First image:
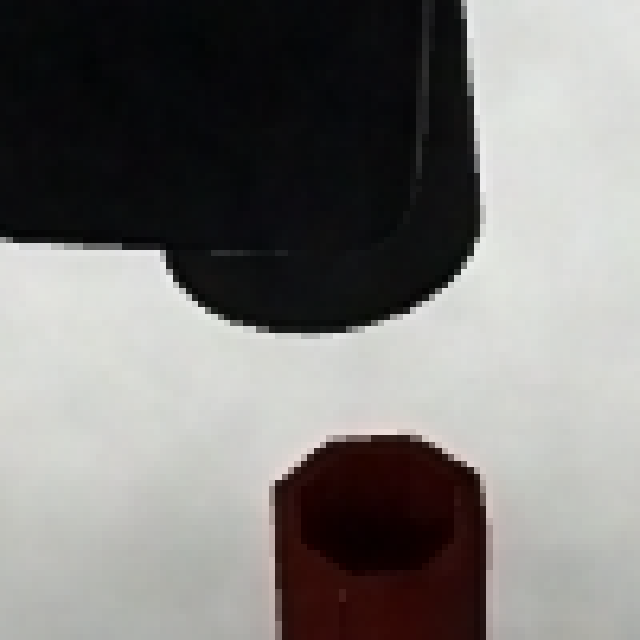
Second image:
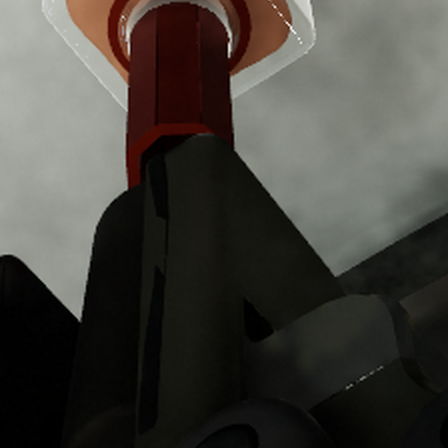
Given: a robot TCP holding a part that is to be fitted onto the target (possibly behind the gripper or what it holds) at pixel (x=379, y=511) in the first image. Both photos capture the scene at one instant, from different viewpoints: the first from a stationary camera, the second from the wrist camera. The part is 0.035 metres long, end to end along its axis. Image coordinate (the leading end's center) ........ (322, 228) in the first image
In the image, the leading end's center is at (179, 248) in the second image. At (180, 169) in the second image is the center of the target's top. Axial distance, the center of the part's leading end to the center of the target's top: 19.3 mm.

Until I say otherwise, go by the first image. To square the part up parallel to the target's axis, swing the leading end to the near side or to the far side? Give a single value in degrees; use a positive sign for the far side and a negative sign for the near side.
1

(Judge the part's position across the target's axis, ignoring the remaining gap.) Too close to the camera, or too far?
Too far.

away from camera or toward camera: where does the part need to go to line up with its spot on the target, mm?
toward camera, 2.3 mm

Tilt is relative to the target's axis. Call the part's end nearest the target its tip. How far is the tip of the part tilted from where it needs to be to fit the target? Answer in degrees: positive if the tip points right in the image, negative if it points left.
+5°

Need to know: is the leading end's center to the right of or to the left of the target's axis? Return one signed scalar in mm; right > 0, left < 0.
-2.8

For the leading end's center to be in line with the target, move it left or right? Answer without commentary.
Right
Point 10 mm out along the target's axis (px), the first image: (378, 385)
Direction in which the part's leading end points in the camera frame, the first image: [0.06, 0.70, 0.72]
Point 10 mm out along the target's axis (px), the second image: (181, 222)
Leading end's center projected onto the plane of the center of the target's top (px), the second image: (177, 141)
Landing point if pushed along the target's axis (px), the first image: (329, 483)
